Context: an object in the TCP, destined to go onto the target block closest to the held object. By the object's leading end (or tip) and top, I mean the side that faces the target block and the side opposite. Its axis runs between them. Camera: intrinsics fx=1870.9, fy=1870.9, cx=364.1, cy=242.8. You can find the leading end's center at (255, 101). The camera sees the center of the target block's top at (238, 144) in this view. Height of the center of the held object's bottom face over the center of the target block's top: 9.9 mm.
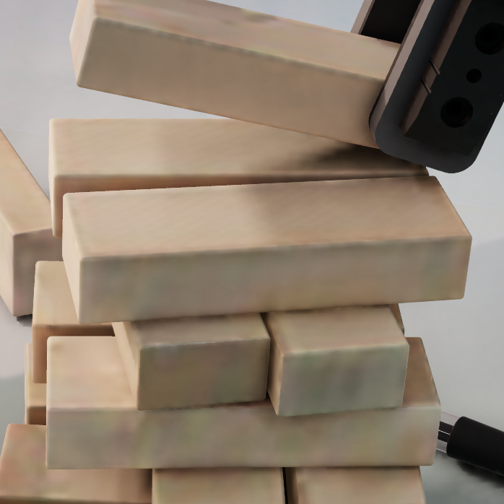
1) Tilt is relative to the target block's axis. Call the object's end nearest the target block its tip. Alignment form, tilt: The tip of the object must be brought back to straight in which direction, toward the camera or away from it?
The tip must be brought back 5° away from the camera.
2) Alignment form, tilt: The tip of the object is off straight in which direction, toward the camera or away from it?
The tip is off straight by 5° toward the camera.
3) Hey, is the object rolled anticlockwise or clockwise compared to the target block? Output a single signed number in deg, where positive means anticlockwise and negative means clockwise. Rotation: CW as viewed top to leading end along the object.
0
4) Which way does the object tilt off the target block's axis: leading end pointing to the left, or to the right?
Left
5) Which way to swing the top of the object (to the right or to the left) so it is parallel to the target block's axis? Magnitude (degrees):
12 deg left
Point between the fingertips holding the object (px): (411, 92)
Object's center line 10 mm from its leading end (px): (269, 56)
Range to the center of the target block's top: 38.2 cm
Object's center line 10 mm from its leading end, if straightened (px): (258, 56)
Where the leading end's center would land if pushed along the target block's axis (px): (252, 144)
